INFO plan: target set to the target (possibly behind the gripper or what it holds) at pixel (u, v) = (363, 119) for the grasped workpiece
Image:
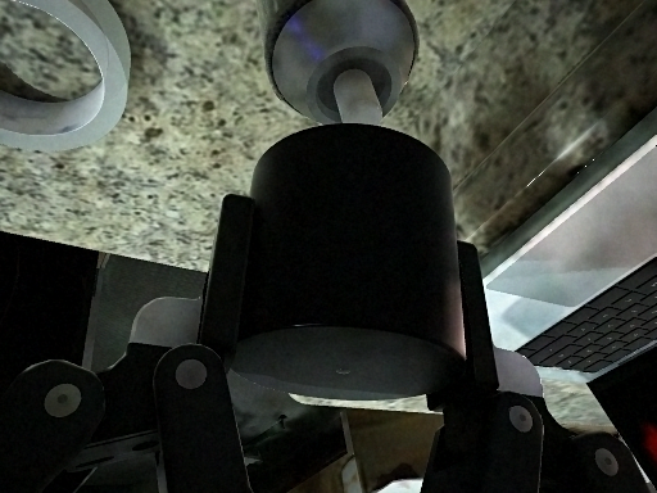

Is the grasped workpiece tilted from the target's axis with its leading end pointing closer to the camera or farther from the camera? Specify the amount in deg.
Closer, 4°
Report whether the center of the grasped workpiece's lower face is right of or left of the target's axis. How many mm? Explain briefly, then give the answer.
Leading end at [350, 193], target at [363, 119]
Gap along the axis ≈ 27.0 mm
Pushed straight on, it lands at [333, 128]
Its miss has a component of 30.9 px left
Scale that way ≈ 3.44 px/mm
Offset = 30.9 / 3.44 = 9.0 mm
=> Left, 9.0 mm
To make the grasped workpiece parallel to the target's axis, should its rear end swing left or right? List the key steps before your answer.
Leading end at [350, 193]
30 mm back along its center line: [345, 298]
If it were straight, that would be at [376, 288]
The difference has a component of 32.9 px left
At about 4.39 px/mm, that's 32.9 / 4.39 = 7.5 mm
Its rear end leans asin(7.5 / 30) = 14° that way, so its leading end points right
=> Right
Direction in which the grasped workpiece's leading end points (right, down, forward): [0.06, -0.86, 0.51]
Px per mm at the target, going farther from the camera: 2.7
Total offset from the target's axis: 9.0 mm
